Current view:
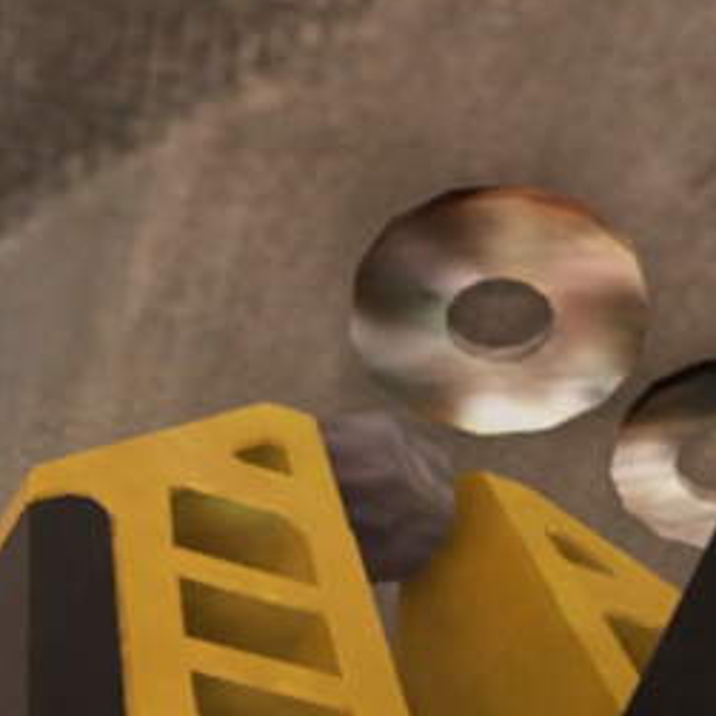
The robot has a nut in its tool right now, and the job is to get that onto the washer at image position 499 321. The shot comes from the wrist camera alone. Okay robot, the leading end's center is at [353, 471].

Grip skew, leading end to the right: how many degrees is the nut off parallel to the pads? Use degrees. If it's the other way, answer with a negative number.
0
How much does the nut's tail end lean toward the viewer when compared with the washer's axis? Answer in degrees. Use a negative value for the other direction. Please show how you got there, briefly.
If it were straight, the nut would be seen about 45° from end-on
It's seen about 51° from end-on
Its tail end leans 51 - 45 = 6° away from the viewer, so its leading end points toward the viewer
Answer: -6
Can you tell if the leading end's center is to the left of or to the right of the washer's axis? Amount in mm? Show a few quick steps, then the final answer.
Leading end at [353, 471], washer at [499, 321]
Gap along the axis ≈ 21.0 mm
Pushed straight on, it lands at [359, 319]
Its miss has a component of 140.1 px to the left
Scale that way ≈ 10.22 px/mm
Offset = 140.1 / 10.22 = 13.7 mm
Answer: left, 13.7 mm
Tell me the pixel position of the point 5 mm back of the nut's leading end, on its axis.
[354, 516]
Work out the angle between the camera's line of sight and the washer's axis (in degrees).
40 degrees
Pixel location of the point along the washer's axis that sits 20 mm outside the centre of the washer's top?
[507, 465]
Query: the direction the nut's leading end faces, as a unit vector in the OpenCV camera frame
[-0.05, -0.68, 0.74]
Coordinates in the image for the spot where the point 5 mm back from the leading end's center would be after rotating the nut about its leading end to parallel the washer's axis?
[351, 512]
